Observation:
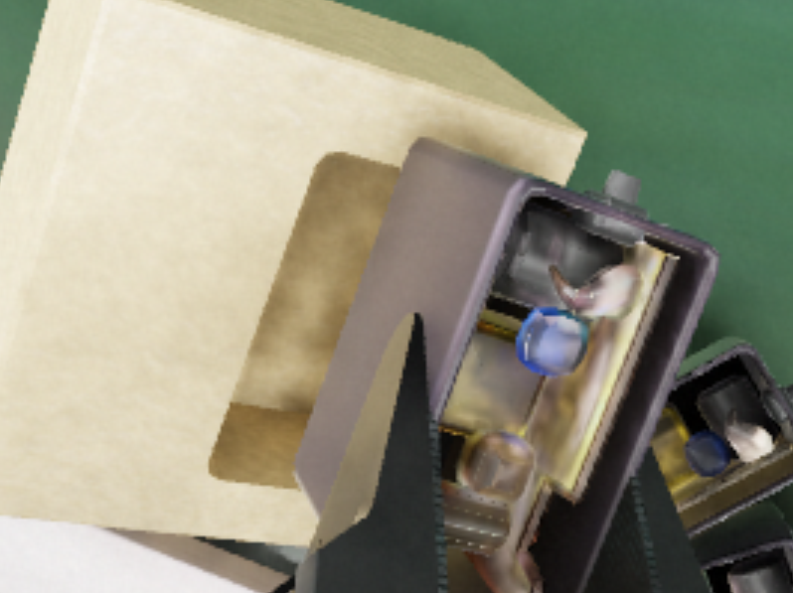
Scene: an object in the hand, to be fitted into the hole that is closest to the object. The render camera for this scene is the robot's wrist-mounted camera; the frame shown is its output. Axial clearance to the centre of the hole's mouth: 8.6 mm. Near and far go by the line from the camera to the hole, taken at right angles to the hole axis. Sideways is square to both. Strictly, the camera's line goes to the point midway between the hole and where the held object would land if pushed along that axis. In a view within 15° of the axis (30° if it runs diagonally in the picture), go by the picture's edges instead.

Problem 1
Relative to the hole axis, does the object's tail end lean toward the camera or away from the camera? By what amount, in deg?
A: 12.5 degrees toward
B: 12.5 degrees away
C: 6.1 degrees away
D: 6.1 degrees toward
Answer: A

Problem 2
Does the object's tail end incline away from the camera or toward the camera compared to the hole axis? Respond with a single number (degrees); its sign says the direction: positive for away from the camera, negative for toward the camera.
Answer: -12.5

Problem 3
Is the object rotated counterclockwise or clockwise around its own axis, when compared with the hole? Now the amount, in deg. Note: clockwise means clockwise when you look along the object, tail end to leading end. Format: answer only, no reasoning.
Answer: Clockwise, 3.4 degrees

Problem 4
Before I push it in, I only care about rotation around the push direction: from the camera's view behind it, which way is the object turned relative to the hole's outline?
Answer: Clockwise
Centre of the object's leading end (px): (435, 331)
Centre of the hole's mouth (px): (353, 338)
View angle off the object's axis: 23.3 degrees
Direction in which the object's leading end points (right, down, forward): [-0.33, -0.23, 0.92]
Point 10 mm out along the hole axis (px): (374, 373)
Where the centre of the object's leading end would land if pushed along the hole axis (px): (415, 303)
